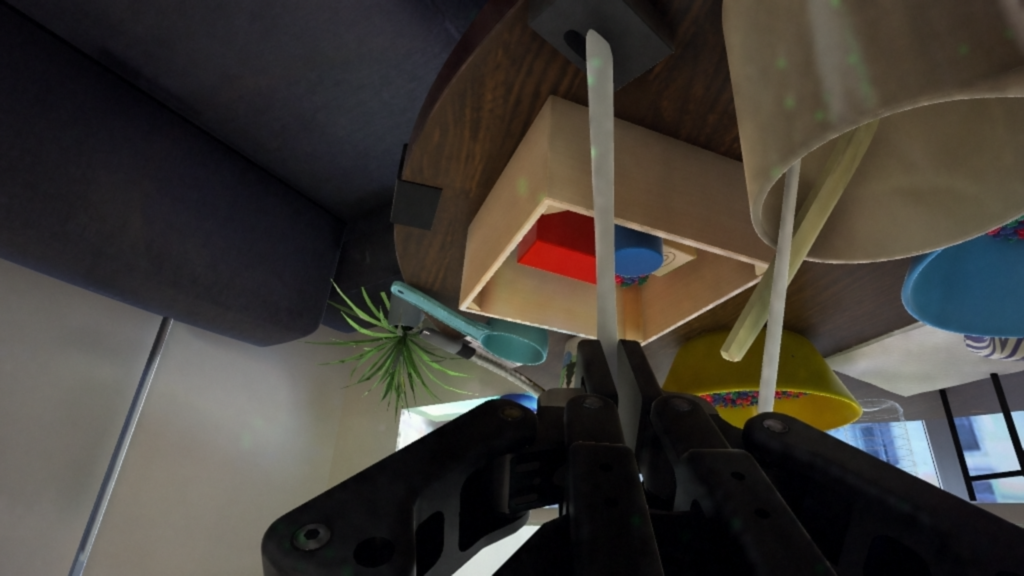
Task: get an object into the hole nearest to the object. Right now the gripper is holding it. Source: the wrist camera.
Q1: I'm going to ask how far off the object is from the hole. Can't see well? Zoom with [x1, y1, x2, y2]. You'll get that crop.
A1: [500, 0, 700, 200]
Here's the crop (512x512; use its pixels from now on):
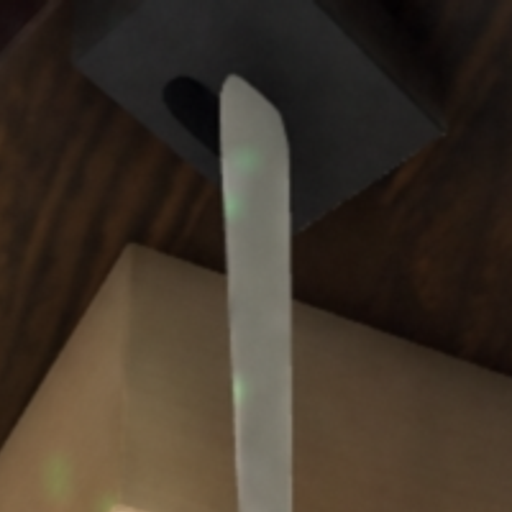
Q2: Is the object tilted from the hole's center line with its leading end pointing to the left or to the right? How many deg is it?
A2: left, 1°
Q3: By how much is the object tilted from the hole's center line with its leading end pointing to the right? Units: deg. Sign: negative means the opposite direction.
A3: -1
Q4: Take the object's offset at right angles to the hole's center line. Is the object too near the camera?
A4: Yes
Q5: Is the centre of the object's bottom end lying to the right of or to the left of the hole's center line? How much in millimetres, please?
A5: right, 6.6 mm
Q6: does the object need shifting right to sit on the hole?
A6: no
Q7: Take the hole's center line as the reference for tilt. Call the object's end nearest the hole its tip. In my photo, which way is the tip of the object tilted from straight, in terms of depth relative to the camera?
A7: Toward the camera
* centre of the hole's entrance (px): (210, 121)
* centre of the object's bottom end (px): (253, 99)
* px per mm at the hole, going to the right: 6.4
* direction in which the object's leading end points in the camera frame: [0.04, -0.92, 0.39]
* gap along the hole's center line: 5.4 mm
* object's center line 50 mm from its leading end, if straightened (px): (254, 355)
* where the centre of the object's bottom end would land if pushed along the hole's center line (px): (253, 74)
